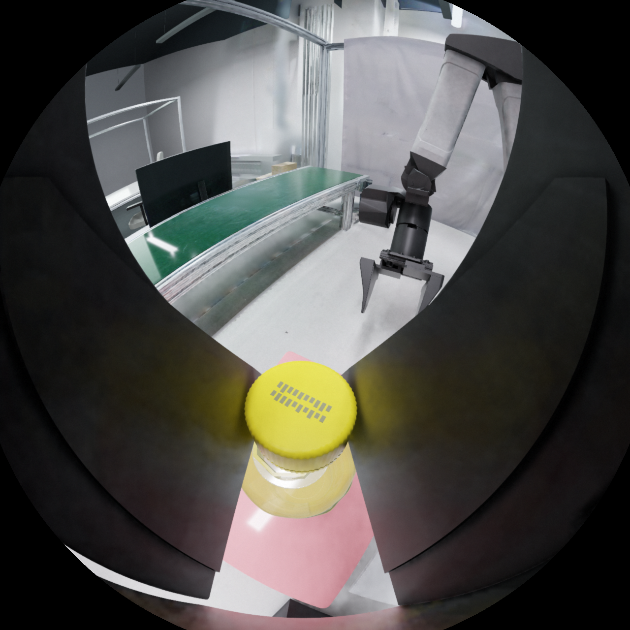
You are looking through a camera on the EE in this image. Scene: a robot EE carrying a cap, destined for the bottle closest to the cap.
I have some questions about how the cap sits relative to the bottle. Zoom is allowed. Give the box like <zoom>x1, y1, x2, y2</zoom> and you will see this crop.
<zoom>240, 320, 400, 480</zoom>
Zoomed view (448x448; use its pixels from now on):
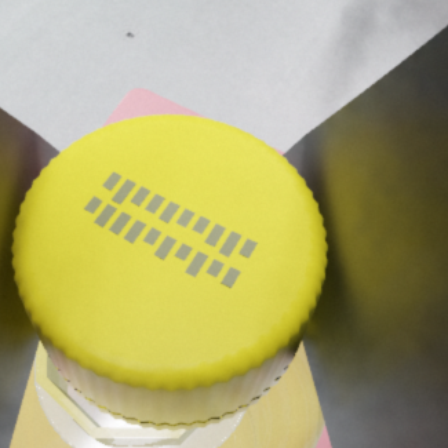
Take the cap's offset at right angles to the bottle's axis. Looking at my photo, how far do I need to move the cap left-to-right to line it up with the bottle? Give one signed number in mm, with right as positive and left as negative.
-5 mm
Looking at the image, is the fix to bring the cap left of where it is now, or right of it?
The fix is to bring it left.
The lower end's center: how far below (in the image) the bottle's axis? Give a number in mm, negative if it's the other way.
-4
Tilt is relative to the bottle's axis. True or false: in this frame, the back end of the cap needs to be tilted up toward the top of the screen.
False
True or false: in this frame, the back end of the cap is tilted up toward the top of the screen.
True
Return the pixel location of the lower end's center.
(171, 305)
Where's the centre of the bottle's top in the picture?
(133, 344)
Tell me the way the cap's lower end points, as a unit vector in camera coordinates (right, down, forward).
[-0.04, 0.76, 0.65]
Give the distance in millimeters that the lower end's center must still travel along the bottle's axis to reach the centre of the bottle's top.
Unclear from nearly end-on: probably 0 to 11 mm. A look from the side would settle it.
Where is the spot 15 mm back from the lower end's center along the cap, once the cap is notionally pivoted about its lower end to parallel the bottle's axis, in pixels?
(167, 266)
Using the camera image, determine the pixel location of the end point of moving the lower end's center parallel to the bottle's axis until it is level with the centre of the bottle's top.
(172, 314)
